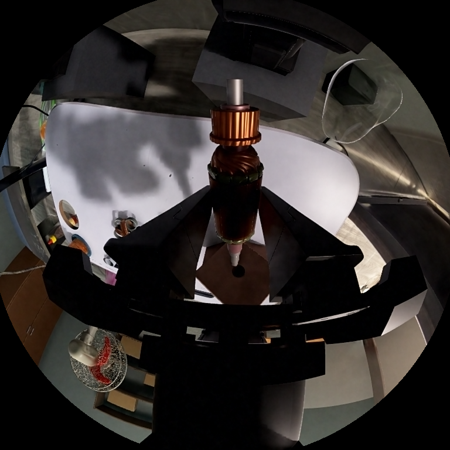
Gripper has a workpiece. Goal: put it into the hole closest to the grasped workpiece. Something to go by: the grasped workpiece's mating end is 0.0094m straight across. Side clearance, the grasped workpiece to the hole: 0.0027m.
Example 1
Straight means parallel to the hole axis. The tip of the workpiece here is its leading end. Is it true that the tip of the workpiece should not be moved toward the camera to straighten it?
Yes

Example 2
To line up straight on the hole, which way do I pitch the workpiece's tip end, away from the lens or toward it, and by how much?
Away from the lens, 6°

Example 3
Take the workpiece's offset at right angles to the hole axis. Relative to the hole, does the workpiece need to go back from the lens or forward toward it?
Forward toward the lens, 8 mm.

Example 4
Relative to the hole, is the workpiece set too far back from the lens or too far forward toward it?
Too far back from the lens, 8 mm.

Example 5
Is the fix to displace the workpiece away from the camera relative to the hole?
No

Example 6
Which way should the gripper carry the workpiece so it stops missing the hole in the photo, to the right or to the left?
It should carry it to the right.

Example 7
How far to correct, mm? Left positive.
-5 mm
